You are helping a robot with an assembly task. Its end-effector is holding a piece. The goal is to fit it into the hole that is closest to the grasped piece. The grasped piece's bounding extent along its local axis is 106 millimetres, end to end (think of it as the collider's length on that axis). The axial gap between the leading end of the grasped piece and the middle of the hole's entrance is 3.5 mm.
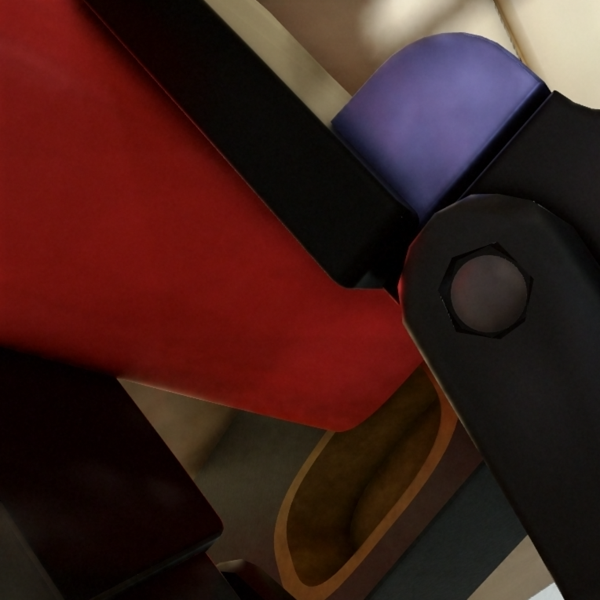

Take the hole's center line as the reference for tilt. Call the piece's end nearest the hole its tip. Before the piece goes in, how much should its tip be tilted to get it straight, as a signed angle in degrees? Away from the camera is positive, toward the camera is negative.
-8°

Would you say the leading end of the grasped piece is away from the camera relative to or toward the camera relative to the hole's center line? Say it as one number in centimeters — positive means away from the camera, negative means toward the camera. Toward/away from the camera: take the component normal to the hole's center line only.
-0.5

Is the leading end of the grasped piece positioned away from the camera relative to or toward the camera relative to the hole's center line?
toward
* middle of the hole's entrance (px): [356, 474]
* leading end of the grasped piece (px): [396, 321]
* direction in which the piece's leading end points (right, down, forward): [0.65, 0.30, 0.70]
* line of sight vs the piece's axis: 45°
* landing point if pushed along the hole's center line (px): [413, 327]
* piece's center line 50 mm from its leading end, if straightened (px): [73, 208]
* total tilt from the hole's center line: 8°
